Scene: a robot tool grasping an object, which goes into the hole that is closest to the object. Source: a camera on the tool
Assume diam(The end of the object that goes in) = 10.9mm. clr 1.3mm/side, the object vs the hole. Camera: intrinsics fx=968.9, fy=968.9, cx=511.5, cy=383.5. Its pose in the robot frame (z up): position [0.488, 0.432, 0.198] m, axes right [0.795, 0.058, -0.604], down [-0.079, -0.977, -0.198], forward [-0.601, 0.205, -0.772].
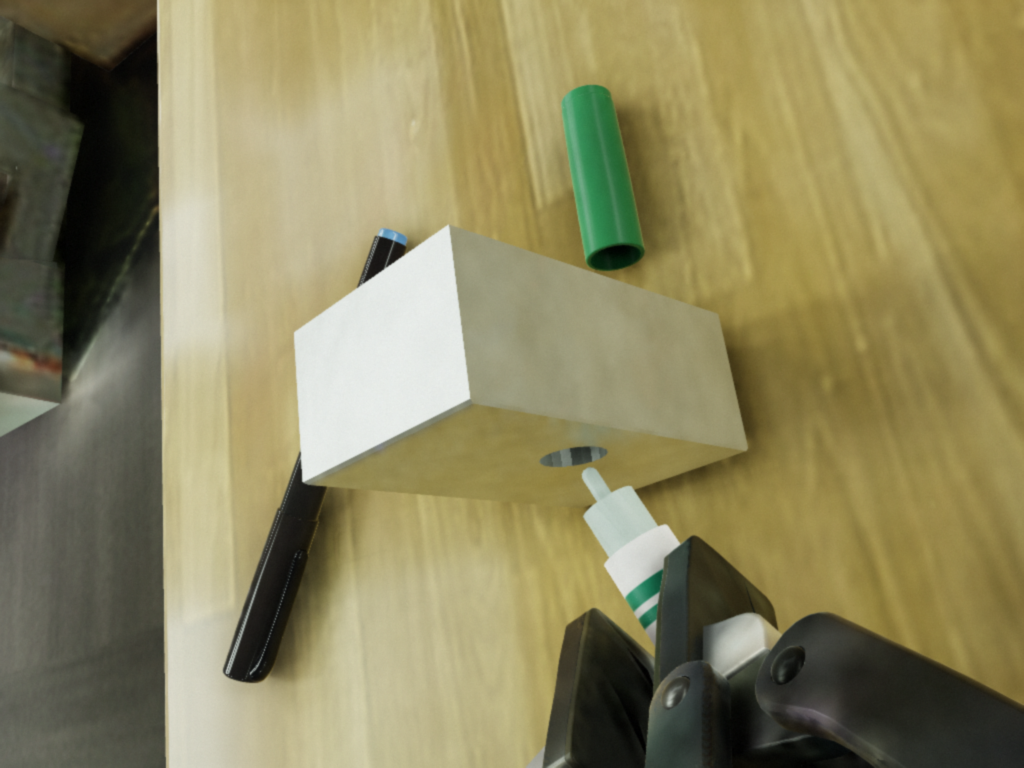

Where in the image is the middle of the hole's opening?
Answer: (573, 457)
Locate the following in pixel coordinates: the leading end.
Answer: (585, 468)
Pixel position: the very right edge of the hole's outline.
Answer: (607, 451)
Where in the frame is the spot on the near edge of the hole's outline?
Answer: (571, 447)
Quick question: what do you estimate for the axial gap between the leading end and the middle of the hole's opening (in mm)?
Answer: 2.8 mm
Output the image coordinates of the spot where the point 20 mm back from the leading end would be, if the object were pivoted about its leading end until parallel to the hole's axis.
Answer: (602, 571)
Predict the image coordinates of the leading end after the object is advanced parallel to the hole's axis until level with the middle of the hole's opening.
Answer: (583, 454)
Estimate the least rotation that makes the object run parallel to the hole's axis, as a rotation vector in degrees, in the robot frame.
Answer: [-10, -3, -21]
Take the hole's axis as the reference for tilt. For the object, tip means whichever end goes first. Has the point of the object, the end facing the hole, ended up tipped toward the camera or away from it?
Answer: Away from it
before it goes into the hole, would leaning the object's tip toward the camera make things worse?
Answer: no
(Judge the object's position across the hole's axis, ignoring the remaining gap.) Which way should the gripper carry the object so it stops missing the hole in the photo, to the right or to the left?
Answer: It should carry it to the left.
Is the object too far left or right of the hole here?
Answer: right
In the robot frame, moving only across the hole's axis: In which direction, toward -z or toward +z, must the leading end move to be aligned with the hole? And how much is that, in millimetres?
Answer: +z, 0.7 mm
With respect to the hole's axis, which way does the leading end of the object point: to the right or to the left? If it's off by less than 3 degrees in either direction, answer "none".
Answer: left
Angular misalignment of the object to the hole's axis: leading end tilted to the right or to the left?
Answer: left
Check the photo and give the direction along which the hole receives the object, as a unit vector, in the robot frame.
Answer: [-0.23, 0.97, 0.00]
